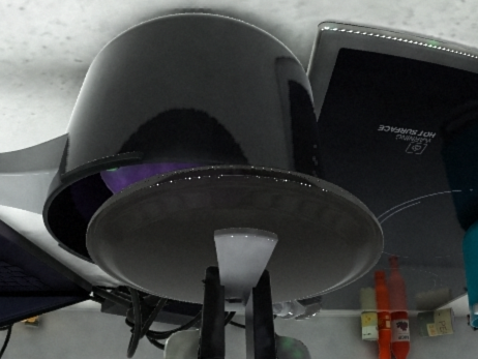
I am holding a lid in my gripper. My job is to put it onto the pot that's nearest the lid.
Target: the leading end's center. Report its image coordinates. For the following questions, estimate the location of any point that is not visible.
x=234, y=249
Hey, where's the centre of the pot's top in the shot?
x=185, y=239
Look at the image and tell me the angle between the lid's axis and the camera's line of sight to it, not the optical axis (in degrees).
65°
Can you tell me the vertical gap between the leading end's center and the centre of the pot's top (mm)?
4.7 mm
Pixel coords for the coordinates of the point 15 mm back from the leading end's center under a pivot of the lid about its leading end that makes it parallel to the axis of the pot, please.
x=233, y=287
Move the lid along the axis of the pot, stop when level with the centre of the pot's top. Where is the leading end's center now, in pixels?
x=234, y=238
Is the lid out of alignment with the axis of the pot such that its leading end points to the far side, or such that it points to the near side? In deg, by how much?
Far side, 4°
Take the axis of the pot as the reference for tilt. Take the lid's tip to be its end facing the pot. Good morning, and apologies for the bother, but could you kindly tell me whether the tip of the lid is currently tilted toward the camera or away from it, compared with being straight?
Away
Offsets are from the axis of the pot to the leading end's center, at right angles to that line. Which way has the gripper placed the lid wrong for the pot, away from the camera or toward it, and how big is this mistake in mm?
Toward the camera, 2.5 mm.
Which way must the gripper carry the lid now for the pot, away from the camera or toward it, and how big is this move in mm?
Away from the camera, 2.5 mm.
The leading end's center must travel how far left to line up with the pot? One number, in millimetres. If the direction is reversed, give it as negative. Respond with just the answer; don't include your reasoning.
19.4
